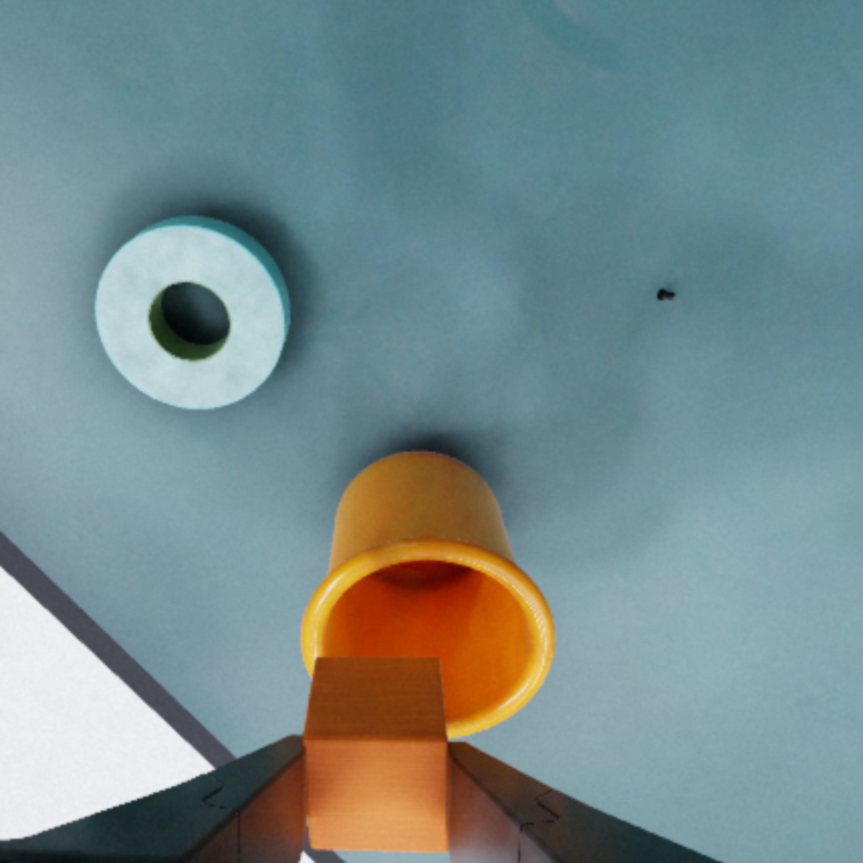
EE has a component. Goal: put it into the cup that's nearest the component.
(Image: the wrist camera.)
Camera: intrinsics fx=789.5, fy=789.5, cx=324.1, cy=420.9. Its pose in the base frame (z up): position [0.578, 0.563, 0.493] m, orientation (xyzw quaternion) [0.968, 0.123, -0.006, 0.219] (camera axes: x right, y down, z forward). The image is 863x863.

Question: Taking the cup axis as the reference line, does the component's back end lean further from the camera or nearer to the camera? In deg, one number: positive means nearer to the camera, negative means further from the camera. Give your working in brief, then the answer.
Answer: If it were straight, the component would be seen about 45° from end-on
It's seen about 37° from end-on
Its back end leans 45 - 37 = 8° nearer to the camera, so its leading end points further from the camera
=> 8
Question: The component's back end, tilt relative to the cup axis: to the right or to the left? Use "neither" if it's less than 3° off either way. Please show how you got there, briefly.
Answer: Leading end at [379, 707]
20 mm back along its center line: [377, 776]
If it were straight, that would be at [378, 787]
The difference has a component of 1.2 px to the left
At about 5.4 px/mm, that's 1.2 / 5.4 = 0.2 mm
Its back end leans asin(0.2 / 20) = 1° that way, so its leading end points to the right
=> neither
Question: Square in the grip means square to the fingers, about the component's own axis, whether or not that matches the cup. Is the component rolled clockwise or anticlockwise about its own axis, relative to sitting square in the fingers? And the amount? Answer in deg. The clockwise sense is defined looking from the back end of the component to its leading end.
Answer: 3° anticlockwise
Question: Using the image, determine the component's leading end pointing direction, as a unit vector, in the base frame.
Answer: [0.05, -0.12, -0.99]
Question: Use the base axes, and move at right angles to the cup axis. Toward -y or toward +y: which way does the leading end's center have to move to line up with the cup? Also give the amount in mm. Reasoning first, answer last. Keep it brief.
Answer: Move to the right ≈ 10.9 mm, along [0.95, 0.30, 0.00]
Move further from the camera ≈ 4.9 mm, along [0.30, -0.95, 0.00]
y: 10.9 × 0.3 + 4.9 × -0.95 = -1.4 mm
=> 1.4 mm -y
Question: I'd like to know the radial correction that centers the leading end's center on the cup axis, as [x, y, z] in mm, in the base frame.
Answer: [11.9, -1.4, 0.0]
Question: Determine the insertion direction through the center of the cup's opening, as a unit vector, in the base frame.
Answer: [0.00, 0.00, -1.00]
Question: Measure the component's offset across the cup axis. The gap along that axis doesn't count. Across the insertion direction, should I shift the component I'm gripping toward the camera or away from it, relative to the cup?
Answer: I should shift it away from the camera.
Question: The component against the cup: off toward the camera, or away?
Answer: toward the camera
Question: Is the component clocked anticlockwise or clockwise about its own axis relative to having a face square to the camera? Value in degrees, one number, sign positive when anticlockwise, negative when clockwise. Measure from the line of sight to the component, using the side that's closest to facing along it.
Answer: 4
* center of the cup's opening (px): [426, 650]
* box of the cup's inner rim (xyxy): [320, 561, 536, 730]
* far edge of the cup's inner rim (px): [428, 730]
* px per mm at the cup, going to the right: 4.3
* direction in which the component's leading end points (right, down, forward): [0.09, -0.30, 0.95]
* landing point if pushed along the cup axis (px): [379, 634]
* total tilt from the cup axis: 8°
